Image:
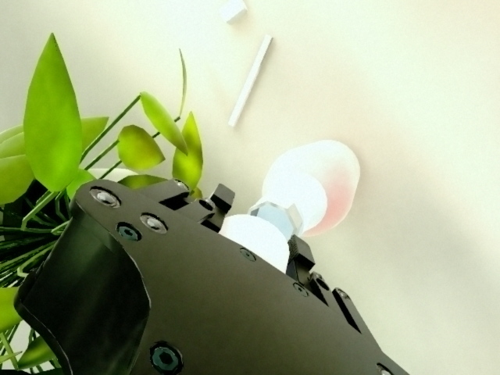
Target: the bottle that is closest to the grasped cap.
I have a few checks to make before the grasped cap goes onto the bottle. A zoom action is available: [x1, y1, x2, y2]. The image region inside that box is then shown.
[200, 160, 340, 300]
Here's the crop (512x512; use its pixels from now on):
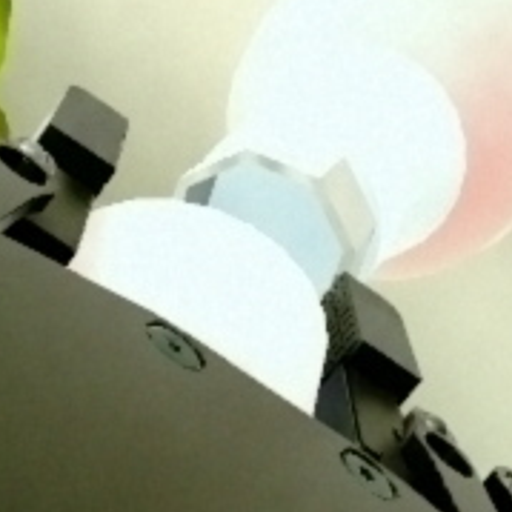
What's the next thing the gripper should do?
Swing the grasped cap's rear end 5° to the left and 20° toward the top of the picture, pivoting on its leading end. Then slide it straight on.
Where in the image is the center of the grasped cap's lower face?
[179, 321]
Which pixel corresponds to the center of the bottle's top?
[253, 249]
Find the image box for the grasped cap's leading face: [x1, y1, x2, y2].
[39, 199, 327, 430]
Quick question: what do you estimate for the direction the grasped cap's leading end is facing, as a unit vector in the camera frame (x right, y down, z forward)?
[0.24, -0.51, 0.83]
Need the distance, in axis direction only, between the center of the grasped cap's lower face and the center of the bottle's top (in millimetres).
25
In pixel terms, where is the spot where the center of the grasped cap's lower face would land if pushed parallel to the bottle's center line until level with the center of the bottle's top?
[252, 249]
